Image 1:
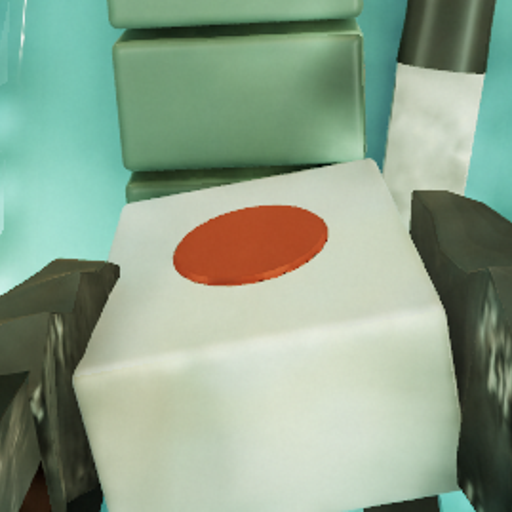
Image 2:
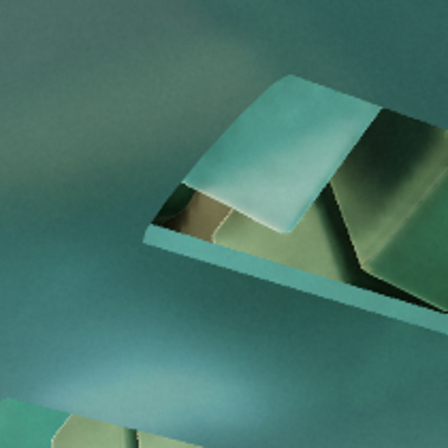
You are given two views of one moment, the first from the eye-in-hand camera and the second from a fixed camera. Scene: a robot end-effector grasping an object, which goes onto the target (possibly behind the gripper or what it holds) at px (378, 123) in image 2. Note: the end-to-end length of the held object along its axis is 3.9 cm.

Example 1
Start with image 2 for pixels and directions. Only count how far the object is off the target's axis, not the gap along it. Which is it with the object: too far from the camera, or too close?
Too far from the camera, 3.0 mm.
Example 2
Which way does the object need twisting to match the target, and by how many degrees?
Clockwise, 8°
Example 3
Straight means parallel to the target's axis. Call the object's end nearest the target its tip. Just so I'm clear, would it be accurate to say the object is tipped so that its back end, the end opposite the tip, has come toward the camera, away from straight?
No
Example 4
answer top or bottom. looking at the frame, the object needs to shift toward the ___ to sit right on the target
top
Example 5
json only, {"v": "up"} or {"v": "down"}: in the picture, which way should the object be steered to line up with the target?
{"v": "up"}
